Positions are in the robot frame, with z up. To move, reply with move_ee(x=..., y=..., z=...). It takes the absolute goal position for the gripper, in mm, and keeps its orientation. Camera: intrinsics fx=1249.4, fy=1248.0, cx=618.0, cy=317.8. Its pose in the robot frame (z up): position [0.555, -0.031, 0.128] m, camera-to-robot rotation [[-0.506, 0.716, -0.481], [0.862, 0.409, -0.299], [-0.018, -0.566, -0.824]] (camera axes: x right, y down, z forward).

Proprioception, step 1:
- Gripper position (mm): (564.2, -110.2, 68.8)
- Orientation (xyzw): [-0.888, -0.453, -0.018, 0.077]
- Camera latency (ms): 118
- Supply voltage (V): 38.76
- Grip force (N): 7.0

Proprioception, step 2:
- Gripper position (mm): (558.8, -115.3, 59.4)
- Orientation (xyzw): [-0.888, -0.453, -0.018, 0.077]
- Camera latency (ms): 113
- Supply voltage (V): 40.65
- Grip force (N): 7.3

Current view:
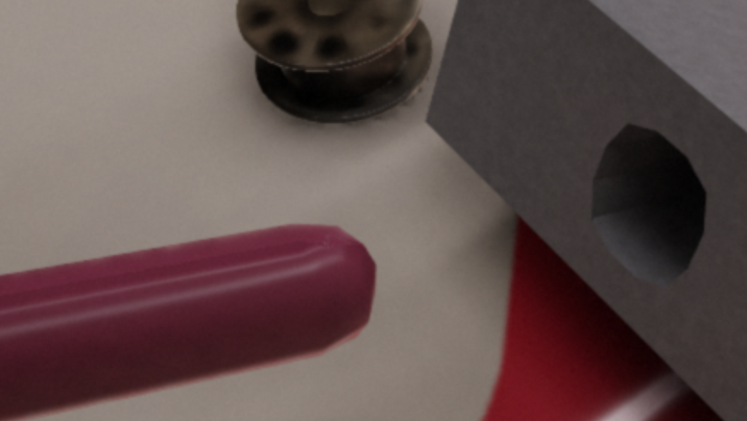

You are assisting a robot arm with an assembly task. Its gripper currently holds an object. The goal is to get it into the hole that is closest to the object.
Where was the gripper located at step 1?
(564.2, -110.2, 68.8)
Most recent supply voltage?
40.65 V
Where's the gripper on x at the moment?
558.8
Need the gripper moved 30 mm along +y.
move_ee(x=558.8, y=-85.3, z=59.4)
